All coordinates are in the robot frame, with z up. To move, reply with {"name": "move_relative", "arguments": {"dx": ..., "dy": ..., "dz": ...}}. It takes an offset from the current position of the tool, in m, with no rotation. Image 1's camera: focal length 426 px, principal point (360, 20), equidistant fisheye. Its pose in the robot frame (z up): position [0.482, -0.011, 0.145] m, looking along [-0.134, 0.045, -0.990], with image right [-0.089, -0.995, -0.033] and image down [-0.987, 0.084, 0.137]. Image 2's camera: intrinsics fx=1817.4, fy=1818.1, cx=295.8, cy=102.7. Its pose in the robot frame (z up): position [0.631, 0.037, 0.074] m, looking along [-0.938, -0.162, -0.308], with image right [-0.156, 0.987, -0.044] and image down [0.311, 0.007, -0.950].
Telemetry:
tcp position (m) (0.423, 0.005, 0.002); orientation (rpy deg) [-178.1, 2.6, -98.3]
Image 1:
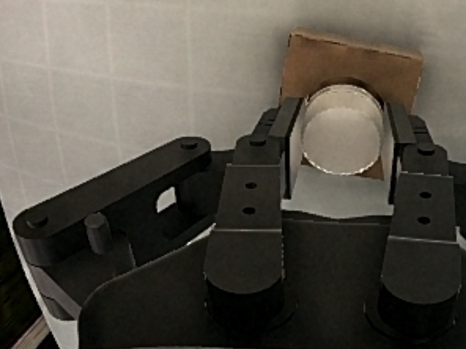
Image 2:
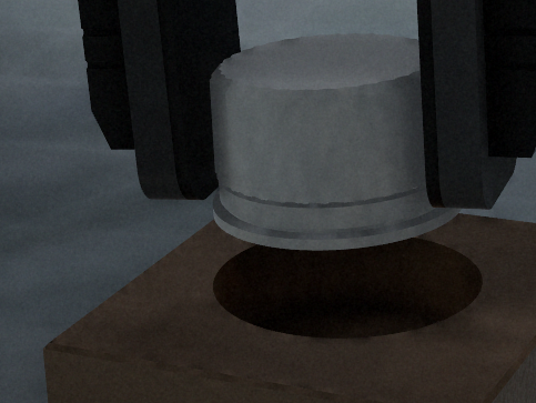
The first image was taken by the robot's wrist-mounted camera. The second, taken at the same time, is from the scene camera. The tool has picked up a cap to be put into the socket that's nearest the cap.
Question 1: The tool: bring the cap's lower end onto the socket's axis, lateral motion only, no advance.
{"name": "move_relative", "arguments": {"dx": -0.002, "dy": 0.000, "dz": 0.000}}
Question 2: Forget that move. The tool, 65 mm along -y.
{"name": "move_relative", "arguments": {"dx": 0.000, "dy": -0.065, "dz": 0.000}}
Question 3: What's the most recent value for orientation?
[-178.1, 2.6, -98.3]
